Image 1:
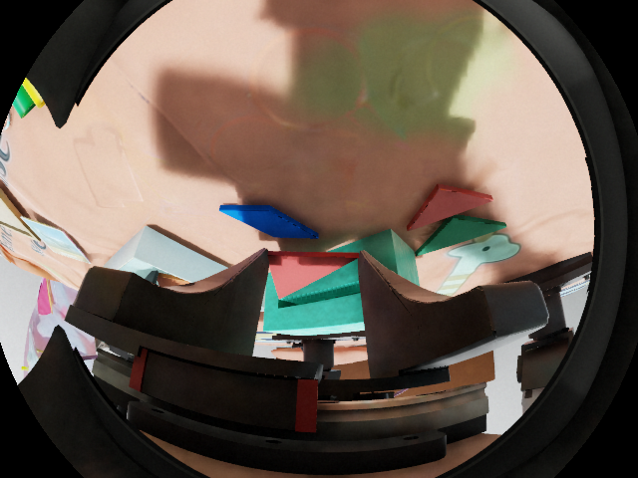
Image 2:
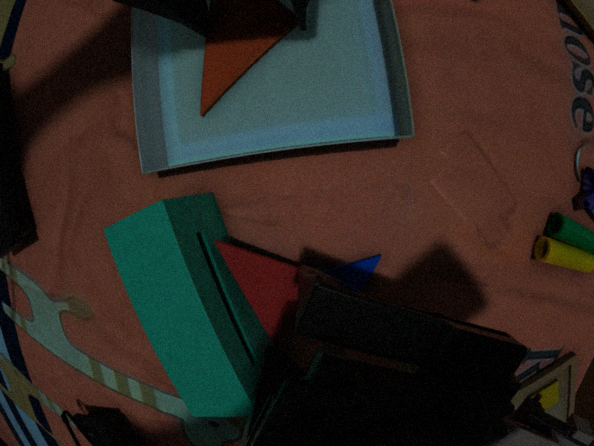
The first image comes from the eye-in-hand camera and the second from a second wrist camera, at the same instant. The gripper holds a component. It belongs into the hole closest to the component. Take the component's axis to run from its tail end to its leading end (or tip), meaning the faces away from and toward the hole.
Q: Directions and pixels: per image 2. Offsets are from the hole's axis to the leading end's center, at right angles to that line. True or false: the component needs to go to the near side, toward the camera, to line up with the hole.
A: True
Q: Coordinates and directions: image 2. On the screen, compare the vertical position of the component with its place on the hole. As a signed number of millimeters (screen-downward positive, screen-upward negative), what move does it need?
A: -1.9 mm
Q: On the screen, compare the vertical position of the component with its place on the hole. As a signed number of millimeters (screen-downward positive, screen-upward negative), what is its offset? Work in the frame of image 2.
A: +1.9 mm
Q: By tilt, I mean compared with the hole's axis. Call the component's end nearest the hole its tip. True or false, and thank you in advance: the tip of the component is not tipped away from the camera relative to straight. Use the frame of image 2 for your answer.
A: True
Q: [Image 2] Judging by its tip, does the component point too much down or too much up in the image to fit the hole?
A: down
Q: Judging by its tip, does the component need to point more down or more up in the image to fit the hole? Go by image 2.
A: up
